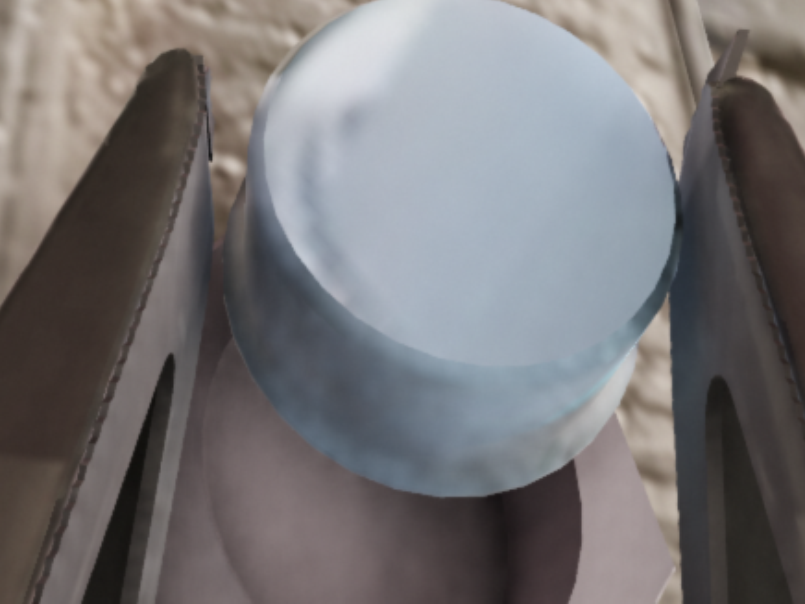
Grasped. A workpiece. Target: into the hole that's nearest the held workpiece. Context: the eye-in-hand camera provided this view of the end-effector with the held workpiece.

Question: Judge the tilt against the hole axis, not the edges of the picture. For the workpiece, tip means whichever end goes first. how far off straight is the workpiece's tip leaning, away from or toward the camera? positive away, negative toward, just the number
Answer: +14°

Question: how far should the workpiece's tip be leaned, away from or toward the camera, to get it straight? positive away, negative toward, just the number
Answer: -14°

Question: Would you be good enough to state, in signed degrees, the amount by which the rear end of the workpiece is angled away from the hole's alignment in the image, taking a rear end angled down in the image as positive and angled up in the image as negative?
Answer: -10°

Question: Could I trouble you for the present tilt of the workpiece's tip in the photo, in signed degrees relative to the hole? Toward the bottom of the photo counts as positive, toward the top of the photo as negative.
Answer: +10°

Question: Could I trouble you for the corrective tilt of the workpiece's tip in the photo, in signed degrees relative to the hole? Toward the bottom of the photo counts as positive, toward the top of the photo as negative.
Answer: -10°

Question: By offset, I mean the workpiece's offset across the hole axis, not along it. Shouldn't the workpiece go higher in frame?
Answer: No

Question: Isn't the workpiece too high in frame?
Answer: Yes

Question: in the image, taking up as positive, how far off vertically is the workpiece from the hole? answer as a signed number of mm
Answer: +10.5 mm
